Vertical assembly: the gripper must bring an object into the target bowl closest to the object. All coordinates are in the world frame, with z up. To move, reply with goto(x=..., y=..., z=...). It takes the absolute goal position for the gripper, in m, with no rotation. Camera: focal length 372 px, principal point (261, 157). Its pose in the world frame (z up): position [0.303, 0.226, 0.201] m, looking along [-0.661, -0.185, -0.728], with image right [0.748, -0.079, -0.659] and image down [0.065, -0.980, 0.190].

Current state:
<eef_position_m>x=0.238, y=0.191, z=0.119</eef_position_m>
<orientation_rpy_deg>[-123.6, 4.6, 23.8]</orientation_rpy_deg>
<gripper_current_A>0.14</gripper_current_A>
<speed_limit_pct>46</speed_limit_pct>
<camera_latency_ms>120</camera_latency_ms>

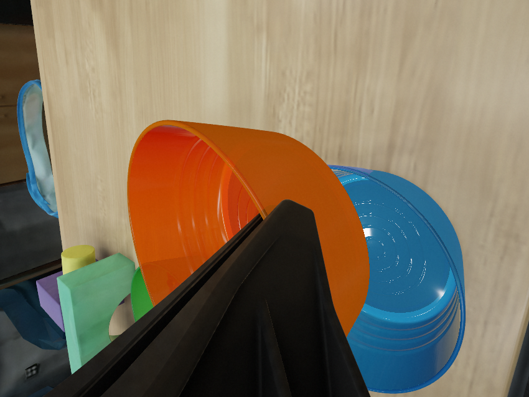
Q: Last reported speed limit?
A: 46%
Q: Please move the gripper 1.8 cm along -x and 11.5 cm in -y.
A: goto(x=0.220, y=0.076, z=0.119)
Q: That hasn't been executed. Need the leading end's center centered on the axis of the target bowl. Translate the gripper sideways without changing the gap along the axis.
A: goto(x=0.249, y=0.159, z=0.119)
